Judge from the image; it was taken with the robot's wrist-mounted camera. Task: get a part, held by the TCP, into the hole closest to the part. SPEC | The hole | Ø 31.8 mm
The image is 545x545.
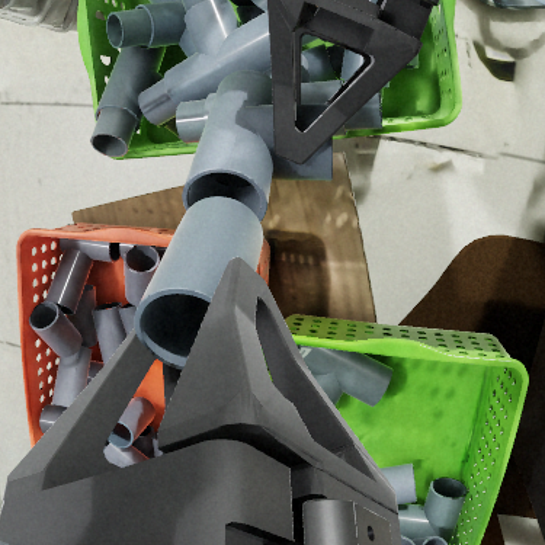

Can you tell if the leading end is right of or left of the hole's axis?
Right

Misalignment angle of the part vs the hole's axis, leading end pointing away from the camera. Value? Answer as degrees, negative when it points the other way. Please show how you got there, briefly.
If it were straight, the part would be seen about 45° from end-on
It's seen about 31° from end-on
Its rear end leans 45 - 31 = 14° towards the camera, so its leading end points away from the camera
Answer: 14

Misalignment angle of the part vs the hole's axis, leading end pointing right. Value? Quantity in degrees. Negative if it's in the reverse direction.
4

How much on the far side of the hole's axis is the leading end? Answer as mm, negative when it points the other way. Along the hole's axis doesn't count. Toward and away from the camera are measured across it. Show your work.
Leading end at [221, 234], hole at [224, 202]
Gap along the axis ≈ 37.3 mm
Pushed straight in, it lands at [235, 172]
Its miss has a component of 31.8 px towards the camera
Scale that way ≈ 1.8 px/mm
Offset = 31.8 / 1.8 = 17.7 mm
Answer: -17.7

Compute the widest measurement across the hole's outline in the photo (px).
75 px

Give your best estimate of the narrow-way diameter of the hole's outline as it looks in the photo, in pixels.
56 px

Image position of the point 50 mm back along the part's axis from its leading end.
[190, 319]

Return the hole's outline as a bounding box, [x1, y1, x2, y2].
[187, 173, 261, 230]

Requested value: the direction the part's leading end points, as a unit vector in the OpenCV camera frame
[0.21, -0.54, 0.82]
